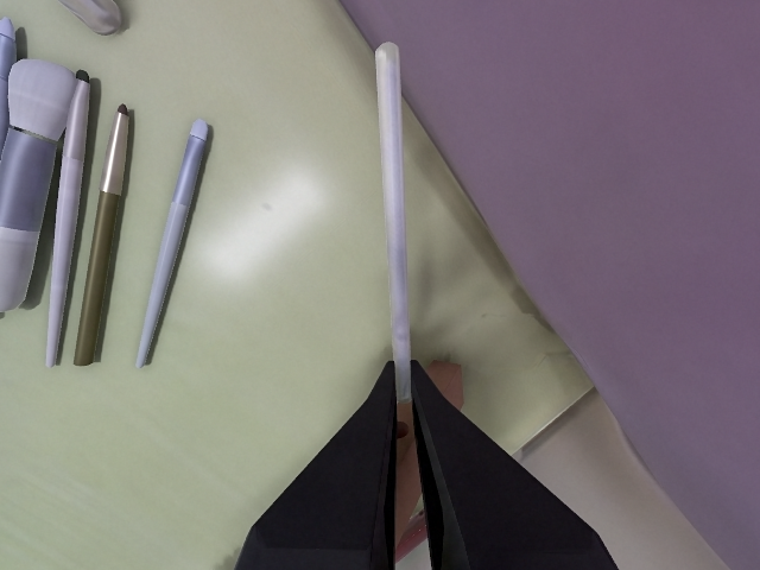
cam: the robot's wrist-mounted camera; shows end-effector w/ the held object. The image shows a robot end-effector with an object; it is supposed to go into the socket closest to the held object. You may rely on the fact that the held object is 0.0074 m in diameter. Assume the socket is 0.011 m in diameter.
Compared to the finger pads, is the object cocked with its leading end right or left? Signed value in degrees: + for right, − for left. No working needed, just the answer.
0

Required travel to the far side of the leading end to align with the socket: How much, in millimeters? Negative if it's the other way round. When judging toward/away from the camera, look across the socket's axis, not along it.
0.6

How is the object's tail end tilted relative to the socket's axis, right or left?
Right

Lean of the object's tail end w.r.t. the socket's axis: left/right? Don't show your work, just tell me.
Right

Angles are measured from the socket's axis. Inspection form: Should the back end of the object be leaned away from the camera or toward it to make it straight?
The back end should be leaned 7° away from the camera.

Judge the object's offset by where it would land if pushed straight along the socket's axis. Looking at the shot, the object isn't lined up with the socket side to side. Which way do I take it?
Left

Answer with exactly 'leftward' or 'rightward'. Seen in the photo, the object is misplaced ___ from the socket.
rightward

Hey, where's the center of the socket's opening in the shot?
(397, 429)

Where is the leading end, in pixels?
(403, 399)

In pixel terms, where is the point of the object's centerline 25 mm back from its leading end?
(401, 351)

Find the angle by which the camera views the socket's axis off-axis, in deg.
50

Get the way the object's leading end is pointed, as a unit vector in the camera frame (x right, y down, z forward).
[0.07, 0.95, 0.29]

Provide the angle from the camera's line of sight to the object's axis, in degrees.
48

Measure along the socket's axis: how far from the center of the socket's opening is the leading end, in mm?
15.4 mm

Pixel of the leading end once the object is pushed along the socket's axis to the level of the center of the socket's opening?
(407, 429)
